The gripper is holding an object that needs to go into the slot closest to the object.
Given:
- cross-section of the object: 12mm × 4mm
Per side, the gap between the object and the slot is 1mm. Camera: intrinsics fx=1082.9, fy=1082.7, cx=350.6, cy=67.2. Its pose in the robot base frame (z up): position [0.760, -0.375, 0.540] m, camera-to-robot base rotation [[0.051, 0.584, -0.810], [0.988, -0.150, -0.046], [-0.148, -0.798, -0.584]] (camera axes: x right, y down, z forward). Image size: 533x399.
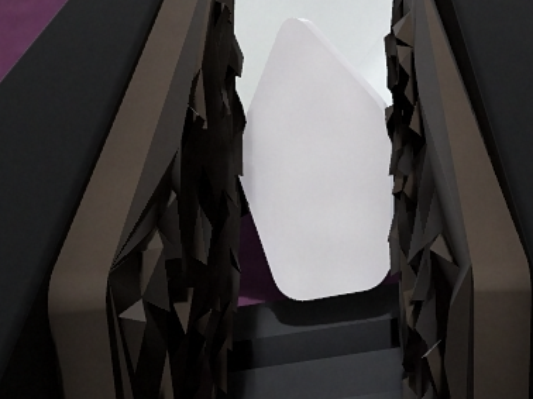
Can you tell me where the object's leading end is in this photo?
(338, 291)
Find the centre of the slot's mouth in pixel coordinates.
(304, 345)
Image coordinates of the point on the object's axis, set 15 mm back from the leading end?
(311, 98)
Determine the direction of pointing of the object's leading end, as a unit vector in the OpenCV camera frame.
[0.14, 0.99, 0.00]
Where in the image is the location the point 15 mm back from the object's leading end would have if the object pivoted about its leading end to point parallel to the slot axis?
(307, 101)
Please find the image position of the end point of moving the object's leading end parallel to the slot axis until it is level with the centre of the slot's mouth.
(343, 322)
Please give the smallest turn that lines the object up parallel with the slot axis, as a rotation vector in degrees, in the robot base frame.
[1, 7, 0]
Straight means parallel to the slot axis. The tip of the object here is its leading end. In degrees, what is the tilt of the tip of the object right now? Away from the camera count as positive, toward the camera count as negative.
-7°
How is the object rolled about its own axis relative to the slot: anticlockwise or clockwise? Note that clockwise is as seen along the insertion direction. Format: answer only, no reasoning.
Clockwise
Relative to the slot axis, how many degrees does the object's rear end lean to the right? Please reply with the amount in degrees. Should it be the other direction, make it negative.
1
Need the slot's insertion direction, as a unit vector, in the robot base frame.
[0.49, 0.00, -0.87]
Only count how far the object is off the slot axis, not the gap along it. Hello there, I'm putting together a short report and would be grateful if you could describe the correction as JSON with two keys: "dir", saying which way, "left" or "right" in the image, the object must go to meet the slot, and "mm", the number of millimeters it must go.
{"dir": "left", "mm": 3.2}
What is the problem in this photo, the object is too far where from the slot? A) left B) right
B
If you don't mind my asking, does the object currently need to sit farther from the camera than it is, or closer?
closer
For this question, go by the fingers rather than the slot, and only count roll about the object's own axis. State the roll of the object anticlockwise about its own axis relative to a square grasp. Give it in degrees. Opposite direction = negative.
-10
